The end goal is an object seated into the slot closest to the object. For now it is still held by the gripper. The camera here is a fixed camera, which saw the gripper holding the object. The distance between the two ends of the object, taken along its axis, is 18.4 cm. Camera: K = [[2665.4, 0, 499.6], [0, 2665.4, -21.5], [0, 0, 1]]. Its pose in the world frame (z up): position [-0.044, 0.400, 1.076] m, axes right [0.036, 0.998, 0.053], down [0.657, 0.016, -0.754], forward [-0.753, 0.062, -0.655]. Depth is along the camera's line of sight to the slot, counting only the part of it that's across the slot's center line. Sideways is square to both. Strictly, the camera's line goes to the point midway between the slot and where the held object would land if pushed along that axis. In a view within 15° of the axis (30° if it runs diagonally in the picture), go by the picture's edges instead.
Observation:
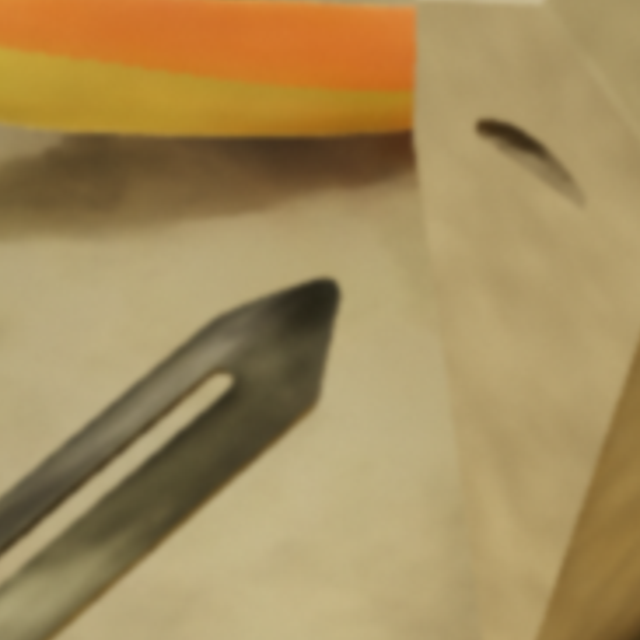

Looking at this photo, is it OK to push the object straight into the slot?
No. Swing the object's tail end 7.8° up in the image and 9.7° toward the camera, pivoting on its leading end. Then slide it straight in.

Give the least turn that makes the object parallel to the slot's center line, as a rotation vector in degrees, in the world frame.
[-9, -8, -1]

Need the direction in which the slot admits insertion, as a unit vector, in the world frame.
[-0.67, 0.74, 0.00]

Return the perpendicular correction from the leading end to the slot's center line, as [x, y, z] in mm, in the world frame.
[0.1, 0.1, 0.3]

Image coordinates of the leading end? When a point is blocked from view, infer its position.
(336, 283)

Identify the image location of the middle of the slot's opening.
(530, 154)

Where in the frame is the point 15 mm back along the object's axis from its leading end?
(162, 437)

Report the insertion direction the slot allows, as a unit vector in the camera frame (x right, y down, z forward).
[0.71, -0.43, 0.55]

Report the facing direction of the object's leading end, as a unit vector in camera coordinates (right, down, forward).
[0.69, -0.59, 0.41]

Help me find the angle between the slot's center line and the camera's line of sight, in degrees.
57.8

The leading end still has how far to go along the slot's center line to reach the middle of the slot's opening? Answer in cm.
1.75 cm

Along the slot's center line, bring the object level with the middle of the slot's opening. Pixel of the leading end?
(528, 156)
